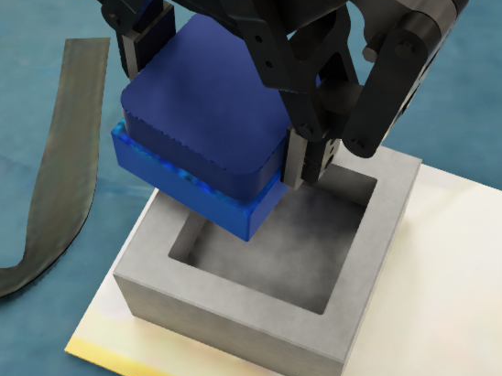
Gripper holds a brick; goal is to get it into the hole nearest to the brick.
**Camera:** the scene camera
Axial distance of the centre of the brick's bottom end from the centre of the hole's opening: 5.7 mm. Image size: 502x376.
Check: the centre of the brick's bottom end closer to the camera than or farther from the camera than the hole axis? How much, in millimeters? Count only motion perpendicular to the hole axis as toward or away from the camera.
farther, 30.2 mm
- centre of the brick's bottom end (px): (225, 149)

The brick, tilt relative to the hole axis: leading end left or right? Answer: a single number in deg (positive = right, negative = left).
-4

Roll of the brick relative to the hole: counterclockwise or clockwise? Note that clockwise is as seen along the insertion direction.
clockwise

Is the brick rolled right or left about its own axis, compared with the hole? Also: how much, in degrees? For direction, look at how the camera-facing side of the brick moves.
left, 10 degrees
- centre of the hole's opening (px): (275, 216)
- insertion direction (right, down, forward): [0.00, 0.43, 0.90]

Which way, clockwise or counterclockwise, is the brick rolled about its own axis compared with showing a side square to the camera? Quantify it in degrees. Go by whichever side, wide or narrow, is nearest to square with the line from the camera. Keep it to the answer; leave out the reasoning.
clockwise, 34 degrees
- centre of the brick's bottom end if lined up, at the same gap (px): (275, 210)
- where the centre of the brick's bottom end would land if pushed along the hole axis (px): (226, 157)
